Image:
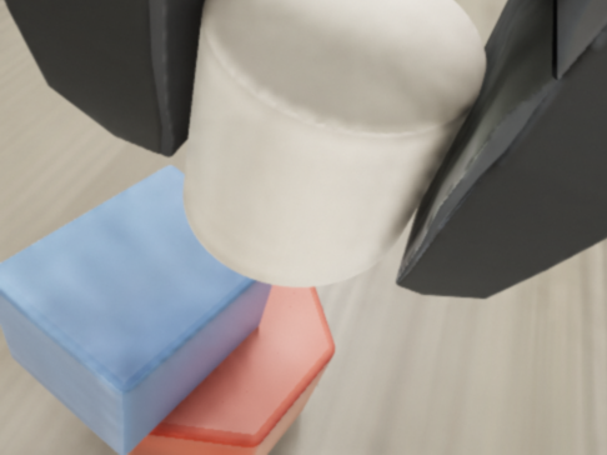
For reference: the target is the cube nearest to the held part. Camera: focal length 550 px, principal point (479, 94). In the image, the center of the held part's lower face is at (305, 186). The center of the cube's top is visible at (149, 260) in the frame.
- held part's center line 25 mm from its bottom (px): (348, 53)
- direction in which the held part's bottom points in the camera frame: [-0.39, 0.68, 0.62]
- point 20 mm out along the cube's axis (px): (151, 187)
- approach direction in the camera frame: [-0.38, 0.69, 0.61]
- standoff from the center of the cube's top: 28.5 mm
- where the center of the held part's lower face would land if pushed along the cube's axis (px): (273, 285)
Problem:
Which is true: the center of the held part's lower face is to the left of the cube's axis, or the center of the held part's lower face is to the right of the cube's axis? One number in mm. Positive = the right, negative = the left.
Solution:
19.2
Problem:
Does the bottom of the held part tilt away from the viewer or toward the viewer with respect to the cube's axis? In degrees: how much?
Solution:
away, 0.9 degrees
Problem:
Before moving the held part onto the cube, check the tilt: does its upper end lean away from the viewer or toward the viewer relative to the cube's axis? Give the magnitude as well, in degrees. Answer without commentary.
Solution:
toward, 0.9 degrees
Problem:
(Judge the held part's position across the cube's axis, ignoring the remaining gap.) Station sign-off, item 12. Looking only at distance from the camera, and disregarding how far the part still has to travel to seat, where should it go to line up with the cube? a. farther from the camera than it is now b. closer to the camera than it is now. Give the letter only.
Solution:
a
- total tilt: 0.9 degrees
